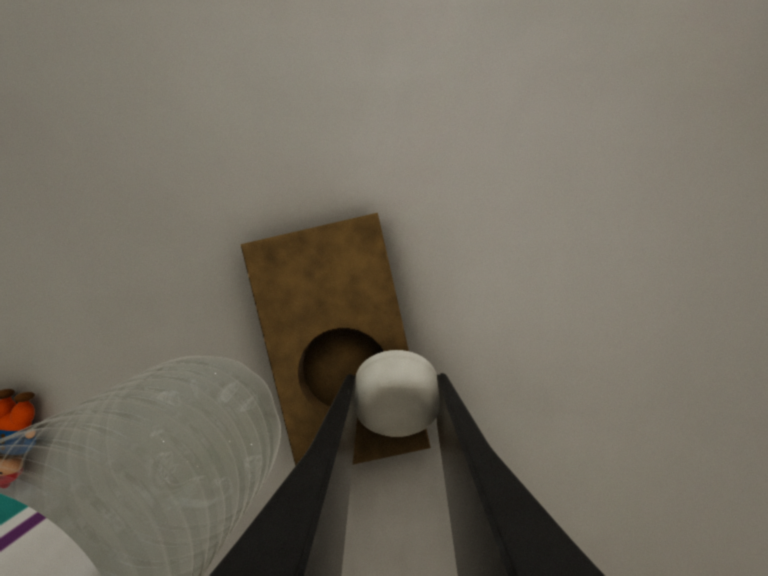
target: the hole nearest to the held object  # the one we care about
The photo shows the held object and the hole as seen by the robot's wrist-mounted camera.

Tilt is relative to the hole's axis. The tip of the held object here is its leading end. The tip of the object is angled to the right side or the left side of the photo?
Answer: It is angled to the left side.
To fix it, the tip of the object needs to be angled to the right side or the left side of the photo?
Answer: It needs to be angled to the right side.
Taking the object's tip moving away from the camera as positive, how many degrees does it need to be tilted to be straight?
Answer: 25.7°
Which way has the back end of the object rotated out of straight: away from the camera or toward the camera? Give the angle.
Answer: Away from the camera, 25.7°
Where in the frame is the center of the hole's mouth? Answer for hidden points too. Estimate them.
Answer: (343, 373)
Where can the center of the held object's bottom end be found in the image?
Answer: (396, 382)
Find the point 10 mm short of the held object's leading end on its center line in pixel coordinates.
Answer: (396, 404)
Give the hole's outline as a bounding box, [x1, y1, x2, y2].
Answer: [298, 328, 389, 418]
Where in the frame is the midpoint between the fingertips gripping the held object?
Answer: (392, 378)
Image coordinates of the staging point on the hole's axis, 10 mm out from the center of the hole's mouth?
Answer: (340, 382)
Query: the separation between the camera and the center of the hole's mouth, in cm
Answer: 13.6 cm
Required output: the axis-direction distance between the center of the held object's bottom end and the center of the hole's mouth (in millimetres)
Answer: 8.7
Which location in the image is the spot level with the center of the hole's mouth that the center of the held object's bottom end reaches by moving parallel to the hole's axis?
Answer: (395, 374)
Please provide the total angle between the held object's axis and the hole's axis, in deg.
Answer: 26.1
